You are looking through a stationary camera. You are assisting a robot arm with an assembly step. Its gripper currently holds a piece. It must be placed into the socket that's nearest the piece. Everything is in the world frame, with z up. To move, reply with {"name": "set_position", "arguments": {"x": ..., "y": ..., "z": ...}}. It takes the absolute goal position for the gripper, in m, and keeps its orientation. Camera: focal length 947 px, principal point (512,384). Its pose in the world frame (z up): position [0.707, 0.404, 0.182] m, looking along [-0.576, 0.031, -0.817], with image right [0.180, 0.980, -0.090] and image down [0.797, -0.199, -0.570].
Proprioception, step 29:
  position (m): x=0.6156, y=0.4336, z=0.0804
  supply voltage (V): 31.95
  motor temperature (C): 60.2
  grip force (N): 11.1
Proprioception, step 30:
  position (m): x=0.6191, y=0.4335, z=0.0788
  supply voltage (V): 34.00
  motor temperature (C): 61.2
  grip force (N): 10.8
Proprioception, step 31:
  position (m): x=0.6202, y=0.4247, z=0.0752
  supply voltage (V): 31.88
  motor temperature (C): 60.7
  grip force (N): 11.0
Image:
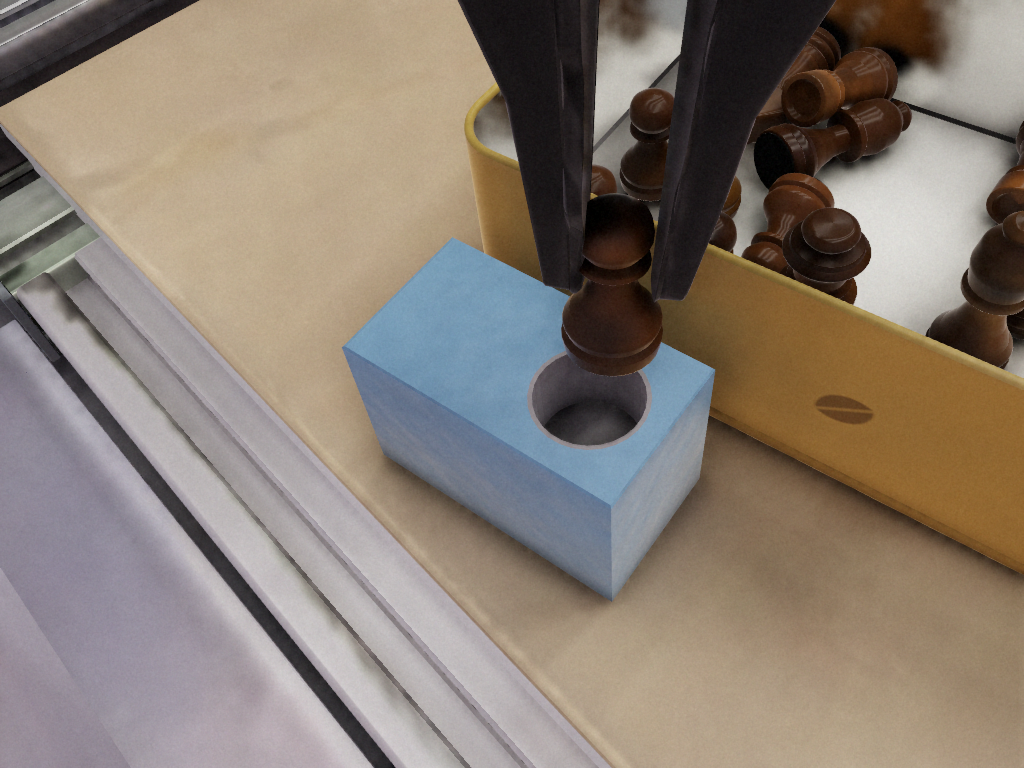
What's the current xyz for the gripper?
x=0.6202, y=0.4247, z=0.0752
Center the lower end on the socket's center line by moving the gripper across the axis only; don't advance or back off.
{"name": "set_position", "arguments": {"x": 0.6178, "y": 0.4211, "z": 0.0752}}
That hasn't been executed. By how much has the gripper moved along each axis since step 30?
x=0.0011, y=-0.0088, z=-0.0036
